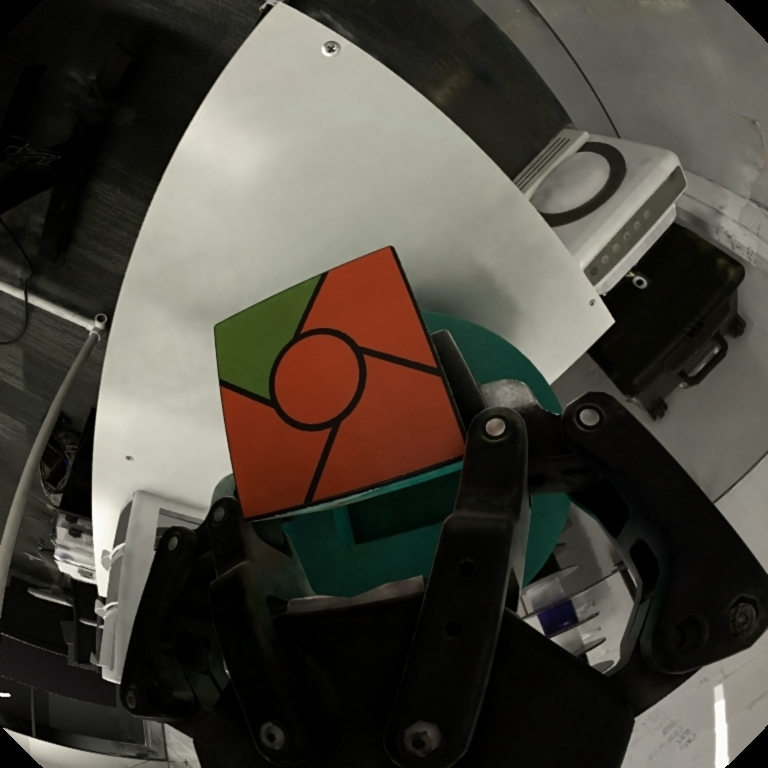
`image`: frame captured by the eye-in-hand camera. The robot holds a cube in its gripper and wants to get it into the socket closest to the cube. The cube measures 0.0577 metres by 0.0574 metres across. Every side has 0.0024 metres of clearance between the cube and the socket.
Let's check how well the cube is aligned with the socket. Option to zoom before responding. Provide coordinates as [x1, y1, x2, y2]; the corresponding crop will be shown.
[240, 170, 670, 600]
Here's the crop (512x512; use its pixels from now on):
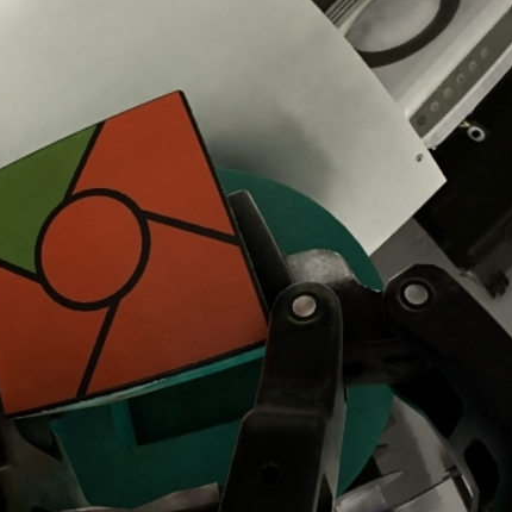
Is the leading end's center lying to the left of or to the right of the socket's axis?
left
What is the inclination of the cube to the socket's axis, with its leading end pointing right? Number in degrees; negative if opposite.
10
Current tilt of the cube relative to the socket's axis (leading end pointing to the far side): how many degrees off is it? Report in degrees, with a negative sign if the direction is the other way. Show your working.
Leading end at (162, 295)
50 mm back along its center line: (103, 257)
If it were straight, that would be at (130, 211)
The difference has a component of 30.8 px to the near side
At about 3.83 px/mm, that's 30.8 / 3.83 = 8.0 mm
Its tail end leans asin(8.0 / 50) = 9° that way, so its leading end points to the far side
So: 9
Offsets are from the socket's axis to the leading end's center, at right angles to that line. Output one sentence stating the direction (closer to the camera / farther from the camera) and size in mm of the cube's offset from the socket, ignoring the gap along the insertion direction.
The cube is 13.3 mm farther from the camera.
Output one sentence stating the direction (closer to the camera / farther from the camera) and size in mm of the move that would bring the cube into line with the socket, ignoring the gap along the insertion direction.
Move it 13.3 mm closer to the camera.
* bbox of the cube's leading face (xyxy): [67, 189, 276, 404]
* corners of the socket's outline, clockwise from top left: (86, 282), (247, 236), (307, 396), (120, 450)
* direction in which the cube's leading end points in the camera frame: [0.23, 0.26, 0.94]
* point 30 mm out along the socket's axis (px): (179, 307)
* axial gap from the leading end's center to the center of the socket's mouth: 10.7 mm
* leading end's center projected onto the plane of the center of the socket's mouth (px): (166, 307)
